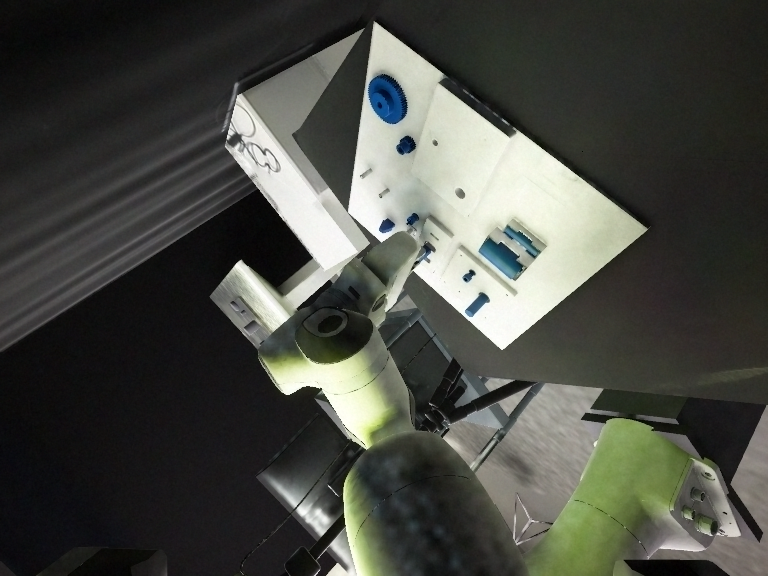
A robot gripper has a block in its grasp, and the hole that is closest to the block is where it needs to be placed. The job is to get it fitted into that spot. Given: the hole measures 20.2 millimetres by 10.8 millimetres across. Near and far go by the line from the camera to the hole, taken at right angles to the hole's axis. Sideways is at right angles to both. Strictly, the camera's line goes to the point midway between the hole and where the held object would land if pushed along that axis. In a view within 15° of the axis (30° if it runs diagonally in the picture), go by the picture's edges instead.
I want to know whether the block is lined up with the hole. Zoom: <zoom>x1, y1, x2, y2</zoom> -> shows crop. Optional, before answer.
<zoom>380, 180, 480, 280</zoom>
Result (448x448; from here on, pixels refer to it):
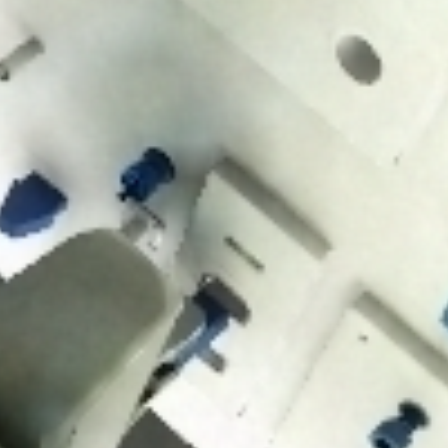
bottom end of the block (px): x=213, y=308
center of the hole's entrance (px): x=225, y=298
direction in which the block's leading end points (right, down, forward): [0.71, -0.56, 0.42]
